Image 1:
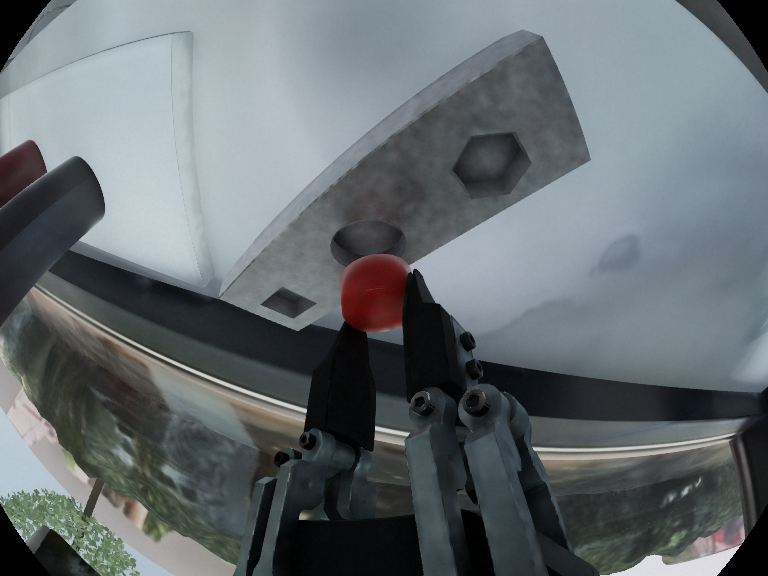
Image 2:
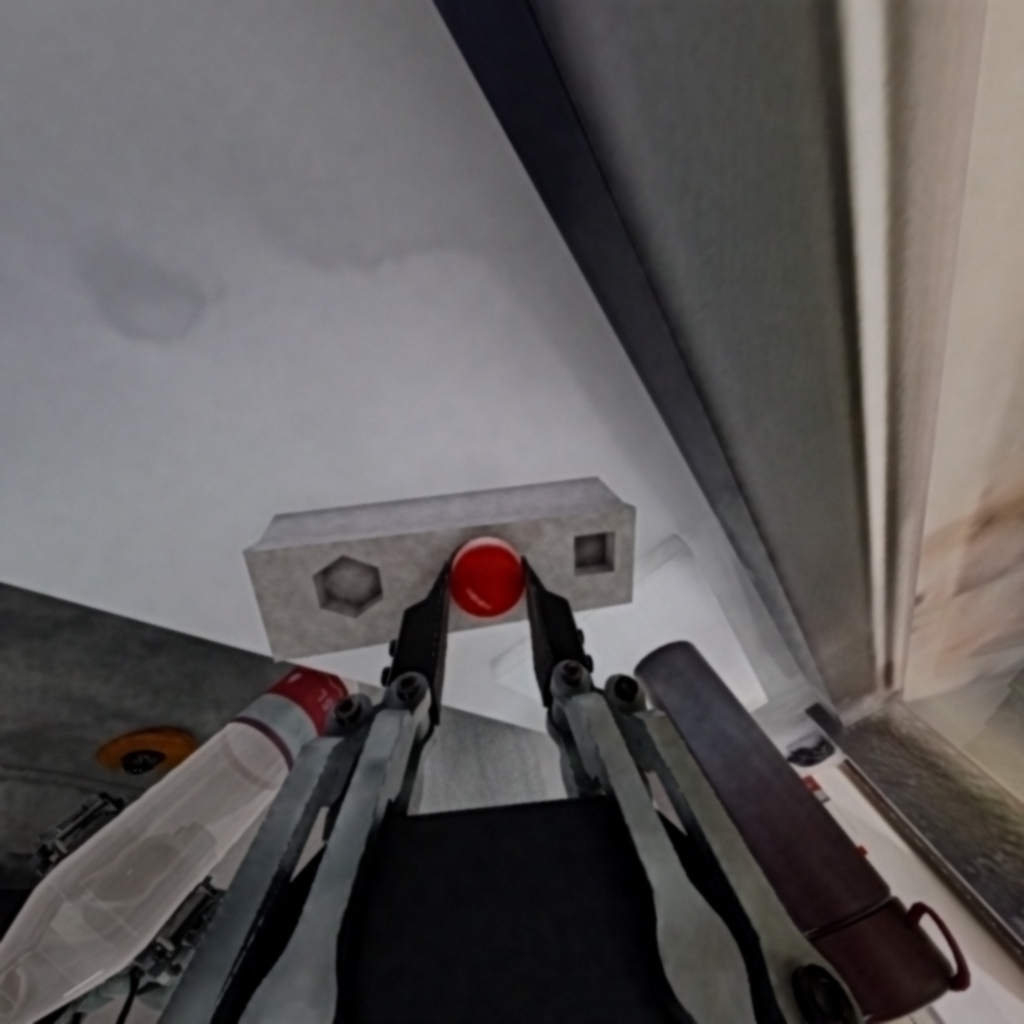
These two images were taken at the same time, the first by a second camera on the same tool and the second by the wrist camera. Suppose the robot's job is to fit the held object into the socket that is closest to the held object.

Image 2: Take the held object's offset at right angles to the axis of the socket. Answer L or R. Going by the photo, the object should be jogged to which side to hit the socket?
L
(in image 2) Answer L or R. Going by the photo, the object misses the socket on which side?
R
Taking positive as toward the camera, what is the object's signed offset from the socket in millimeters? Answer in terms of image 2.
+5.5 mm
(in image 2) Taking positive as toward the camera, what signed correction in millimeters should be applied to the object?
-5.5 mm
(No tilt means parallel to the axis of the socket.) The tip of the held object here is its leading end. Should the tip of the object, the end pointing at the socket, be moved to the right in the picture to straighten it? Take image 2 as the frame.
No
